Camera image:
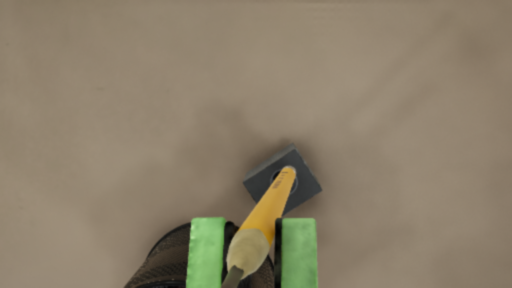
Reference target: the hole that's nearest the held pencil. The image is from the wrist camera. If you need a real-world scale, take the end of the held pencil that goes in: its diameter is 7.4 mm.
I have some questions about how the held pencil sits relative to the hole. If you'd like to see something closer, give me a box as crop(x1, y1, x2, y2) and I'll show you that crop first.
crop(230, 110, 330, 210)
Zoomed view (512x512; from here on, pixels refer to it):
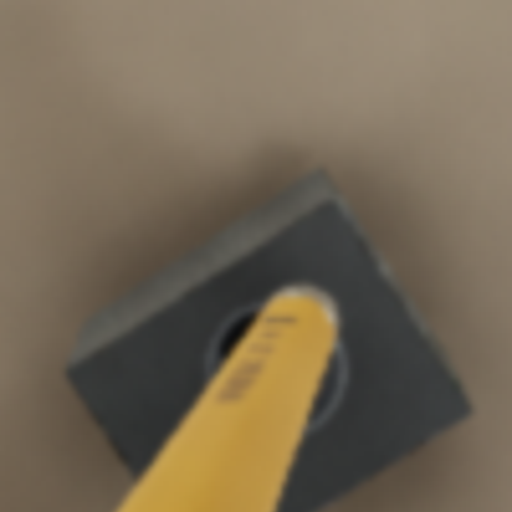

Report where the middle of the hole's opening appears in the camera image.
(276, 370)

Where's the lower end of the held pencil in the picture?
(303, 318)

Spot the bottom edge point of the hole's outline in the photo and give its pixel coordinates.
(275, 433)

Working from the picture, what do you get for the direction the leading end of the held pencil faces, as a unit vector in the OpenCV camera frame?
[0.11, -0.03, 0.99]

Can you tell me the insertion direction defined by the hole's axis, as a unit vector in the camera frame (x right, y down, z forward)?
[0.05, -0.09, 0.99]

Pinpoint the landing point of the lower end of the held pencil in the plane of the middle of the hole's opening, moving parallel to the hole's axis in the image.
(302, 311)

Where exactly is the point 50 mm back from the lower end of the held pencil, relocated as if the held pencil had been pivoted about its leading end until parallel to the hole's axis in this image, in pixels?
(316, 414)

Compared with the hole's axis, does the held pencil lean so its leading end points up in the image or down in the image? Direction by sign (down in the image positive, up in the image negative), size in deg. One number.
4

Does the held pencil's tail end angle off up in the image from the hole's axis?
Yes

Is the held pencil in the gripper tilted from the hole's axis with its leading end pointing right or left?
Right

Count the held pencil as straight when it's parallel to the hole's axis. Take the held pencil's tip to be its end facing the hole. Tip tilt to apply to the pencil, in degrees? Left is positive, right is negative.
+4°

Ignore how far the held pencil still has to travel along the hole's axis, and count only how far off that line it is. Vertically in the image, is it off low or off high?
High

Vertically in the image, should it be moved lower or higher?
Lower
